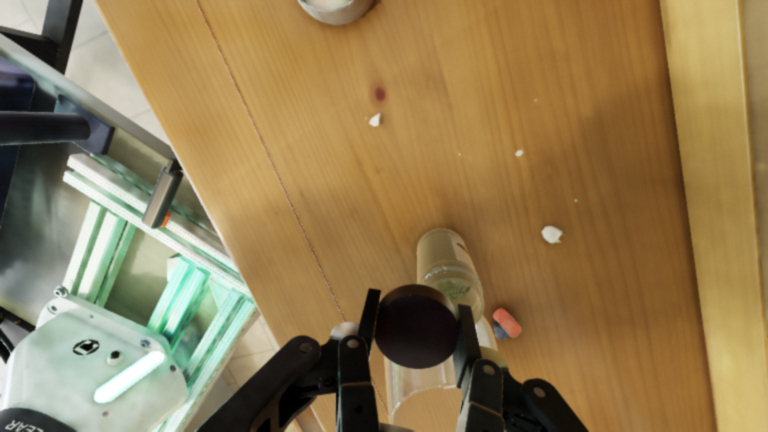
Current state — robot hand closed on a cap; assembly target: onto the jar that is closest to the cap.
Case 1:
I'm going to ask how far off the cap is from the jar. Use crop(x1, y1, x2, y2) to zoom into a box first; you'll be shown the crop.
crop(320, 150, 550, 380)
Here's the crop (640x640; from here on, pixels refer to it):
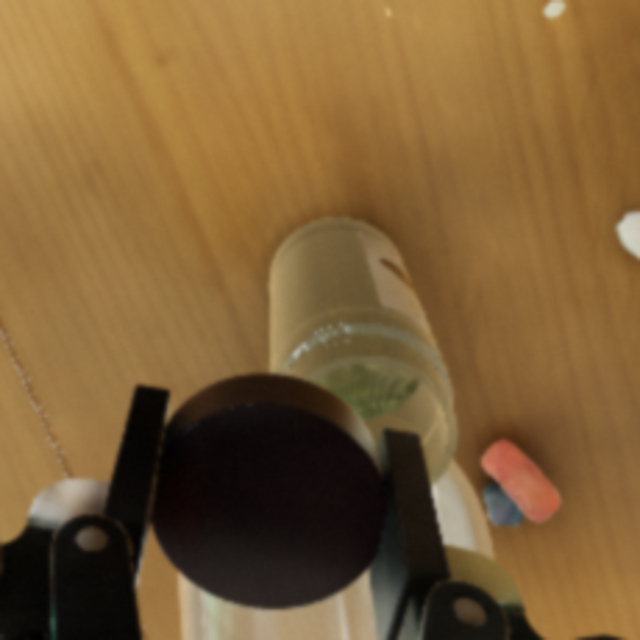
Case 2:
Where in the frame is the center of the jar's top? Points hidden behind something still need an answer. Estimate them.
(366, 434)
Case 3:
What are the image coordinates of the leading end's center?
(266, 473)
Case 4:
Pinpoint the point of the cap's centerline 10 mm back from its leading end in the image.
(266, 505)
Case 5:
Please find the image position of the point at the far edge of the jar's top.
(371, 510)
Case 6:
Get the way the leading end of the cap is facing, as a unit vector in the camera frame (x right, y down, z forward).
[0.10, -0.27, 0.96]
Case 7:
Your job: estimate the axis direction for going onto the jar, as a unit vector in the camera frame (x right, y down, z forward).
[0.11, -0.29, 0.95]
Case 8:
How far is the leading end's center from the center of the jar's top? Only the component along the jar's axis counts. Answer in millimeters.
19.0 mm
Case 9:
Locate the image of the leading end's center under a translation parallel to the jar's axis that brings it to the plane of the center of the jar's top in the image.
(266, 419)
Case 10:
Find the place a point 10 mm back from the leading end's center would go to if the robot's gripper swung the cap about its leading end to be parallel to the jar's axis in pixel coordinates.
(266, 506)
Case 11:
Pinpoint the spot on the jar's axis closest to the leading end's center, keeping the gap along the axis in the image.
(377, 491)
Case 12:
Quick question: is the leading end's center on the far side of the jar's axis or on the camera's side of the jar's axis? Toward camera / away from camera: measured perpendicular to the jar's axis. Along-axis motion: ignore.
Camera's side
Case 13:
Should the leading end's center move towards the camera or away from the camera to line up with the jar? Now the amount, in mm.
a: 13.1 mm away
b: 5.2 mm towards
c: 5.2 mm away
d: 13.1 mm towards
c
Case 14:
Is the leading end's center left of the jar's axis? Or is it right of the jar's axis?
Left
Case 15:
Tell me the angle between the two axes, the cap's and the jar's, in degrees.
1.0
